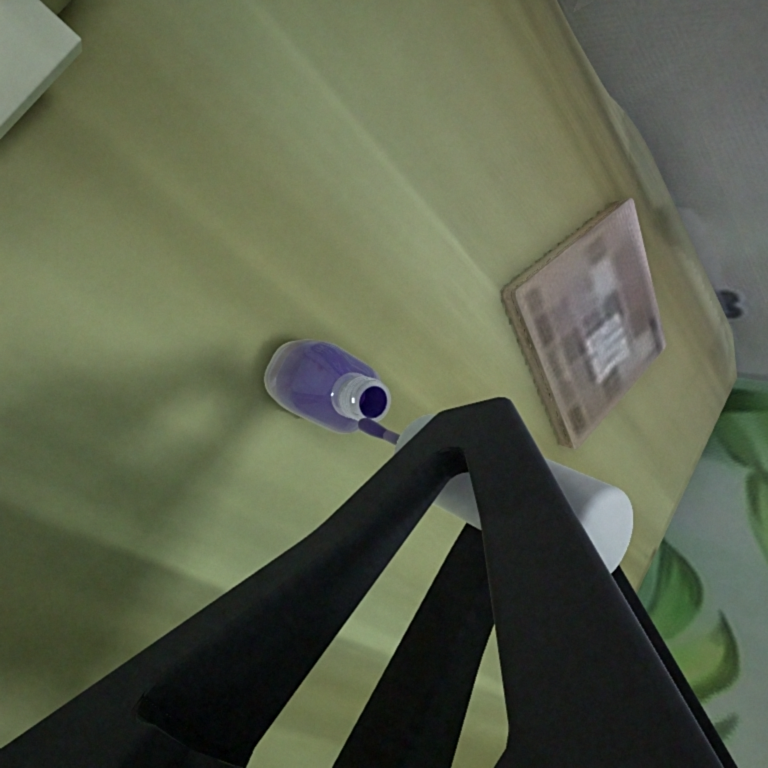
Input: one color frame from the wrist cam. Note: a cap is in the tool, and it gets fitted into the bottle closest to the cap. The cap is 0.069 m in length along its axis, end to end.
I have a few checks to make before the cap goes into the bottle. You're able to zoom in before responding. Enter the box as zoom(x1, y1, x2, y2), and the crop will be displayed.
zoom(280, 350, 430, 500)
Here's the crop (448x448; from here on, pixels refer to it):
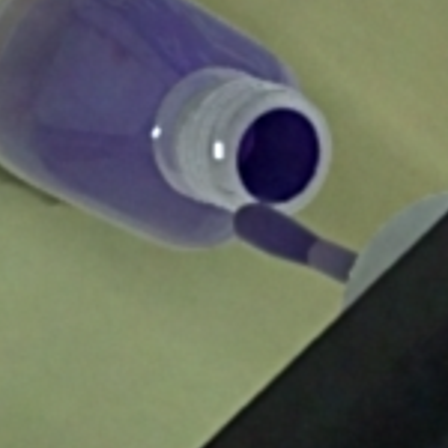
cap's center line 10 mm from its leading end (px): [306, 248]
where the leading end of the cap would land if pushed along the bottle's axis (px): [213, 205]
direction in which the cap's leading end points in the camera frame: [-0.53, -0.16, 0.83]
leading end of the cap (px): [246, 219]
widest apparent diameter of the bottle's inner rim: 97 px
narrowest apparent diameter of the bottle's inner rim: 81 px
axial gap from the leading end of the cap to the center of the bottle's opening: 6.0 mm
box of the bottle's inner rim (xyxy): [238, 108, 319, 202]
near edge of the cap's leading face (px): [227, 213]
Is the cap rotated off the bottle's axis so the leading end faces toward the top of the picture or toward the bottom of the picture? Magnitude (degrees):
1.0° up
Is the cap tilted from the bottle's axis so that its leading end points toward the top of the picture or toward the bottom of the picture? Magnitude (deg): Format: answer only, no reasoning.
1.0° up
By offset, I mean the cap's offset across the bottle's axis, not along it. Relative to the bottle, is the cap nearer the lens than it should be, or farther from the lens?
Nearer
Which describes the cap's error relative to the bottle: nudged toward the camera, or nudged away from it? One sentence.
It's nudged toward the camera.
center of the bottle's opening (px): [279, 156]
